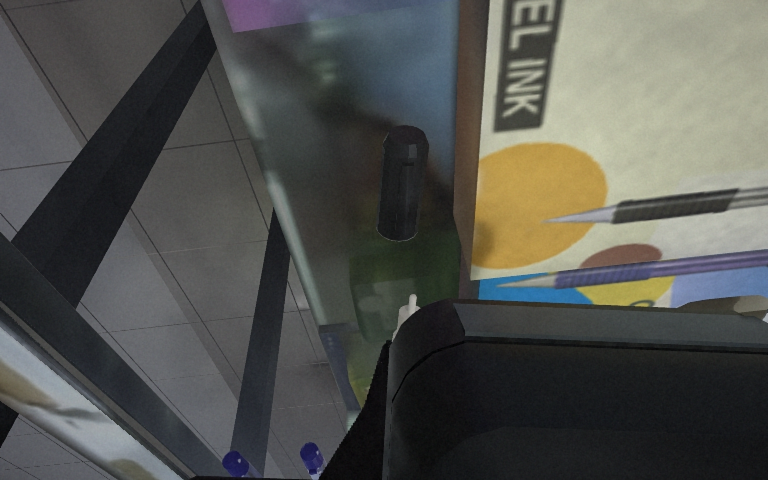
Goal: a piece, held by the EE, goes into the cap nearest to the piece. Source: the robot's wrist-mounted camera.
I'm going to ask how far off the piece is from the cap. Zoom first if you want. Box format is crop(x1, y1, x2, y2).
crop(330, 140, 520, 330)
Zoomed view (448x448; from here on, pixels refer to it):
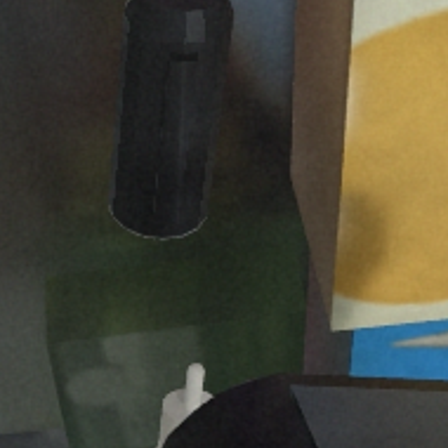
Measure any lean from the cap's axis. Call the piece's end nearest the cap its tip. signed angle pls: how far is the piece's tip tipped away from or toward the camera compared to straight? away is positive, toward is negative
+14.4°
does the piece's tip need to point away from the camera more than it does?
no
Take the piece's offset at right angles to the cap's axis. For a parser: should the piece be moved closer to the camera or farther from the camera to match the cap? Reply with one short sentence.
It should be moved closer to the camera.
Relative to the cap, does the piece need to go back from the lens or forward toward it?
Forward toward the lens, 5.2 mm.
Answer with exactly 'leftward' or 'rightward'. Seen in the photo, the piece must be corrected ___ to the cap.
leftward
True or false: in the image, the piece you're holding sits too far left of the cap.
False
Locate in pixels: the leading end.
x=196, y=364
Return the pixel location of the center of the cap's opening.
x=158, y=206
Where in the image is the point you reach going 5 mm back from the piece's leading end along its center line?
x=192, y=396
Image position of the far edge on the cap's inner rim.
x=162, y=179
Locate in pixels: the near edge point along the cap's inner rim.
x=153, y=235
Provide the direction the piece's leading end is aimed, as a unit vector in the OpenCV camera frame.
[0.07, -0.87, -0.49]
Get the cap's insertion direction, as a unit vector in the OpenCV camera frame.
[0.06, -0.72, -0.69]
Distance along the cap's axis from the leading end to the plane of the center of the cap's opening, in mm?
30.2 mm
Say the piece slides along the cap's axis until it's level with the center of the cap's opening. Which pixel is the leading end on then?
x=226, y=182
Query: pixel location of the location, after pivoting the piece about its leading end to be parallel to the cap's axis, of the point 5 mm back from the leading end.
x=192, y=389
